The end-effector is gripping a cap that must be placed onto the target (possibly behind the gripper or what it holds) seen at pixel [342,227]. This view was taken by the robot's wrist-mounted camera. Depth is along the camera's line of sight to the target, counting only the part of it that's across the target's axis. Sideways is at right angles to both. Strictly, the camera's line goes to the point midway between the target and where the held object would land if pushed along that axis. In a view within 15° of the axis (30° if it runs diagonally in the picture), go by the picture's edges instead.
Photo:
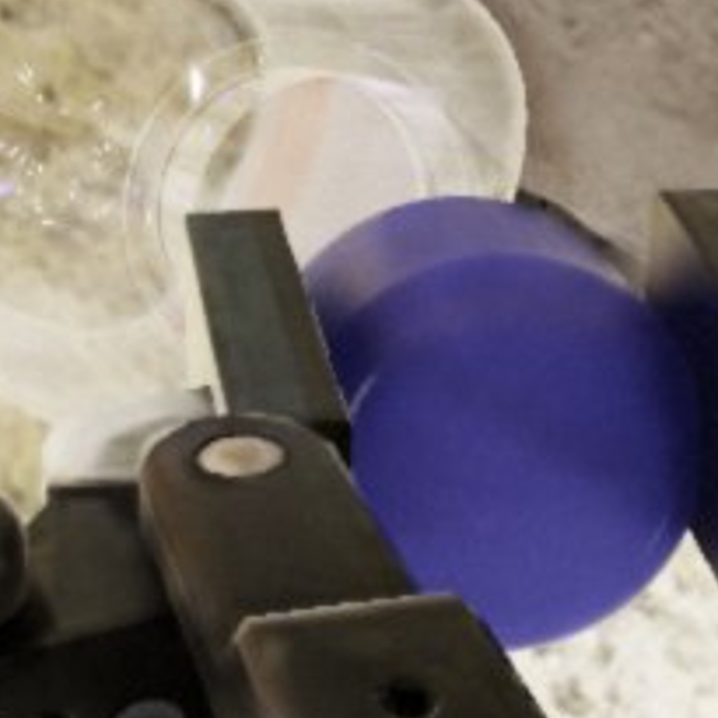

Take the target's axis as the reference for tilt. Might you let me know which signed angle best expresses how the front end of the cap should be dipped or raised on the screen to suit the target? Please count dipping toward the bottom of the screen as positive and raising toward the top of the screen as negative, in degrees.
+11°
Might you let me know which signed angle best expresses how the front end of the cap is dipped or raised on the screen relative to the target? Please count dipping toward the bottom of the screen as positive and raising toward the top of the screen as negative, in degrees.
-11°
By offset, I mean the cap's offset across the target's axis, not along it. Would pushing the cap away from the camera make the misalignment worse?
Yes
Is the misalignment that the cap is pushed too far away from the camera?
Yes
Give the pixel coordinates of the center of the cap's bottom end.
(450, 383)
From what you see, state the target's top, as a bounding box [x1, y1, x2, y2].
[193, 76, 489, 377]
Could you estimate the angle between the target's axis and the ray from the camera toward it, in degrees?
17
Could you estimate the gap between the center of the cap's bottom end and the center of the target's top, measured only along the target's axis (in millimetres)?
8.6
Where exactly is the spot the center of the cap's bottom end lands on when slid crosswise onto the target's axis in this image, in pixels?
(372, 238)
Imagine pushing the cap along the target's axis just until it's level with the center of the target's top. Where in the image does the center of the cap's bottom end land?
(417, 364)
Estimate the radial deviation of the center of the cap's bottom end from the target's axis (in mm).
13.5
